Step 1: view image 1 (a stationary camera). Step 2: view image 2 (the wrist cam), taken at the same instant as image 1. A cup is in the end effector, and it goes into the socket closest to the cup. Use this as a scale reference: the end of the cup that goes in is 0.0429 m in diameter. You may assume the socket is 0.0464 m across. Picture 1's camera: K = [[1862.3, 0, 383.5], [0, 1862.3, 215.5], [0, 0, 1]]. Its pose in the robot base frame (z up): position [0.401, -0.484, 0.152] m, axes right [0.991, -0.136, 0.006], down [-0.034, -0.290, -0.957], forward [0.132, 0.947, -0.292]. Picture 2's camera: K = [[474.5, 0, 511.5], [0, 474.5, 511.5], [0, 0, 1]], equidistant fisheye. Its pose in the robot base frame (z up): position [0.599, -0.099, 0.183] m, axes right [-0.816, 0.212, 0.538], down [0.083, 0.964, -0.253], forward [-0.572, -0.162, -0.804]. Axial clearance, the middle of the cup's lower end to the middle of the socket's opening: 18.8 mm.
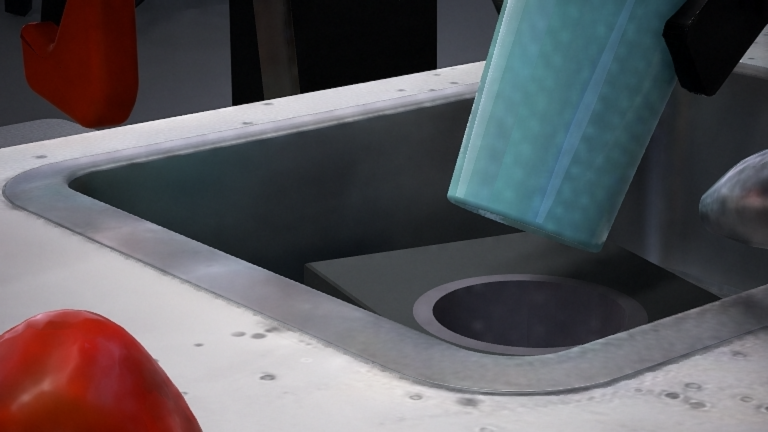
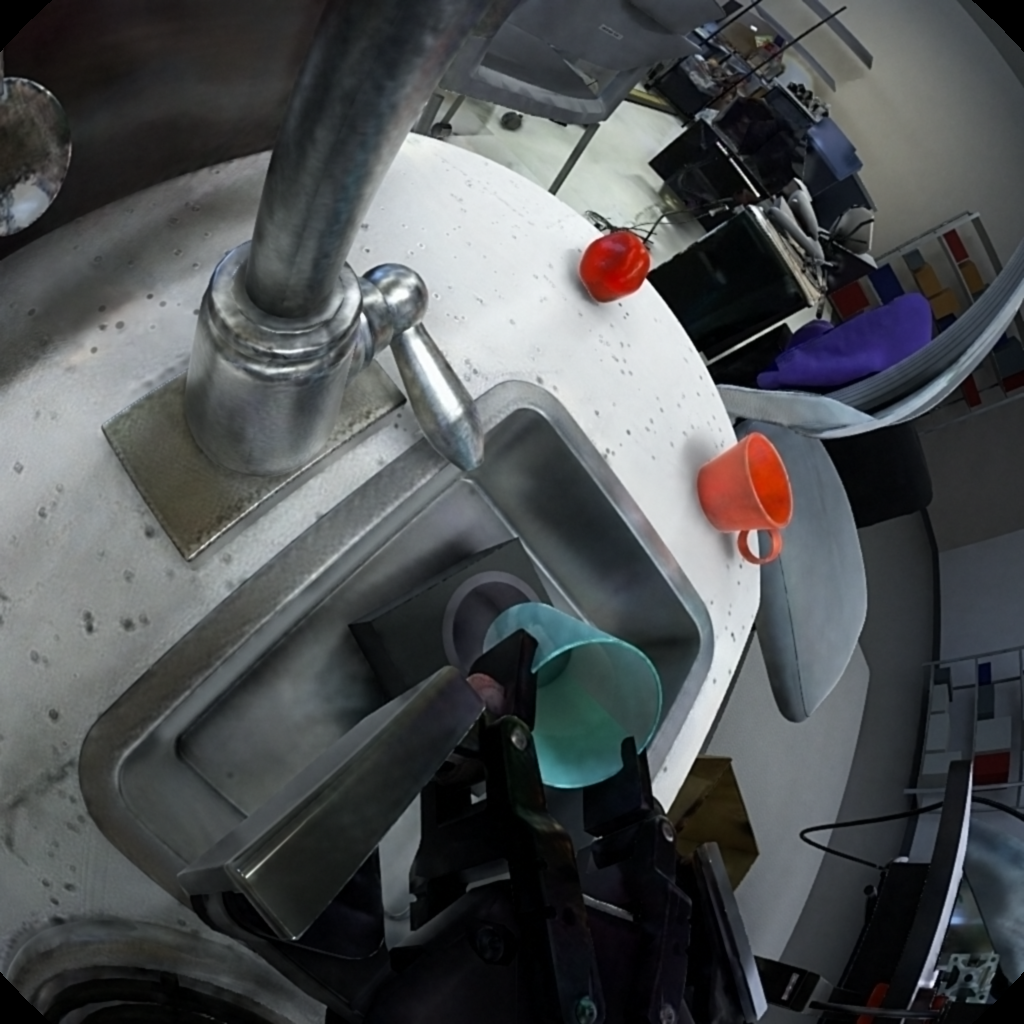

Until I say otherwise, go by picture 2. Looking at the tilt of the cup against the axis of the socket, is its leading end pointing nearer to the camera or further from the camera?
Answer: further
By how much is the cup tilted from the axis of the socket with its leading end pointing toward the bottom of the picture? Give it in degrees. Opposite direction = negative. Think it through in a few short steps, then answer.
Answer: Leading end at (528, 647)
50 mm back along its center line: (572, 696)
If it were straight, that would be at (616, 642)
The difference has a component of 48.4 px toward the bottom of the picture
At about 3.09 px/mm, that's 48.4 / 3.09 = 15.7 mm
Its rear end leans asin(15.7 / 50) = 18° that way, so its leading end points toward the top of the picture
Answer: -18
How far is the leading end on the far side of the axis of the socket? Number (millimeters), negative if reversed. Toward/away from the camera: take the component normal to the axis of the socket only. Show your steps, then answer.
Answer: Picture 2: leading end at (528, 647), socket at (499, 633)
Picture 1: leading end at (522, 227), socket at (529, 312)
Let g be the gap along the axis, d the offset away from picture 2's camera, and s the offset downward in picture 2
s ≈ 6.7 mm
In picture 2 it looks 11.4 mm out along the axis: 0.52 g + 0.86 d - 0.03 s = 11.4
In picture 1 it looks 20.0 mm out along the axis: 0.94 g - 0.01 d + 0.34 s = 20.0
Solving: g = 18.9 mm, d = 2.1 mm
Answer: +2.1
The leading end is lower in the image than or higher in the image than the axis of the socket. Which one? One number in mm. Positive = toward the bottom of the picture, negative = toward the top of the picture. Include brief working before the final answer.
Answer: Leading end at (528, 647), socket at (499, 633)
Gap along the axis ≈ 18.8 mm
Pushed straight in, it lands at (504, 648)
Its miss has a component of 15.0 px toward the bottom of the picture
Scale that way ≈ 2.25 px/mm
Offset = 15.0 / 2.25 = 6.7 mm
Answer: +6.7
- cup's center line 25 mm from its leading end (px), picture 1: (557, 126)
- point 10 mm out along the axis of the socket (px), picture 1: (531, 271)
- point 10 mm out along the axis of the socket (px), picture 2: (511, 632)
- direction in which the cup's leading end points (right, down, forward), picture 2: [-0.24, -0.04, 0.97]
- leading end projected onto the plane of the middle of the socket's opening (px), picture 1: (520, 302)
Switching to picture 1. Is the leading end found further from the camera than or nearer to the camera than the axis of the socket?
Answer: further
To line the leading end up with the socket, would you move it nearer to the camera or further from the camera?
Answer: nearer
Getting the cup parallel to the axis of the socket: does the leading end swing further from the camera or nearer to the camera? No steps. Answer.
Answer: further
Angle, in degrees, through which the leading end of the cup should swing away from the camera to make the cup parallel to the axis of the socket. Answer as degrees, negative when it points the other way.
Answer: +20
